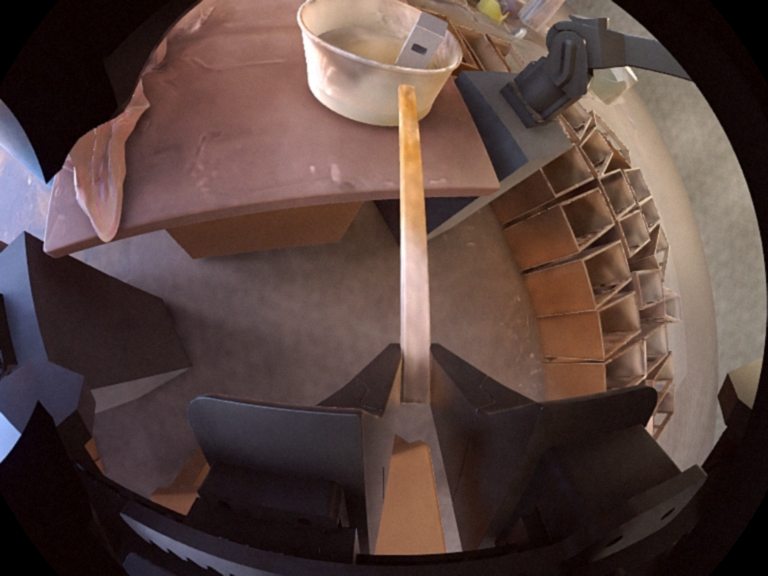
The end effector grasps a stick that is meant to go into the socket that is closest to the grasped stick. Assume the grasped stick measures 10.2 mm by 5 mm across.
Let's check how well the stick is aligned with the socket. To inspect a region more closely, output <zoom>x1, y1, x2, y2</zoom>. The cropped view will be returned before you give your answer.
<zoom>350, 40, 460, 150</zoom>
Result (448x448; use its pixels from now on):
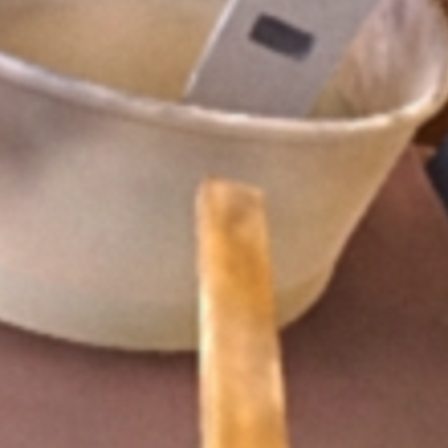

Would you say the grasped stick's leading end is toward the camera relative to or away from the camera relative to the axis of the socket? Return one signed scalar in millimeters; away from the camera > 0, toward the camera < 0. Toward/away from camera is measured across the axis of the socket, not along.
0

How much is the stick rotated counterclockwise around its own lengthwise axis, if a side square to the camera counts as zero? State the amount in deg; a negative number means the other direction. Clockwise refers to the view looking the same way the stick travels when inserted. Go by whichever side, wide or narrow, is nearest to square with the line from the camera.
-23

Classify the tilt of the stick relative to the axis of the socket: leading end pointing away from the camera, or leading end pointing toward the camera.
away

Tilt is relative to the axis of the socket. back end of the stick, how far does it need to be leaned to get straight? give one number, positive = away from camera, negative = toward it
+8°

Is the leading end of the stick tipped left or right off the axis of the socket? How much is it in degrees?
10 degrees left

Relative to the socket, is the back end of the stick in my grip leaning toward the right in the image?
Yes
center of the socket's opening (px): (282, 38)
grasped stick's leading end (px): (230, 192)
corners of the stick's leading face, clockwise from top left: (205, 172), (265, 189), (254, 213), (195, 196)
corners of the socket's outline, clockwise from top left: (260, 11), (320, 38), (304, 64), (245, 38)
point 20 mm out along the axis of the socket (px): (266, 84)
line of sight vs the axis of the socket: 29 degrees
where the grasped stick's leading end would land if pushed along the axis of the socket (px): (283, 38)
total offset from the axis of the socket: 0 mm
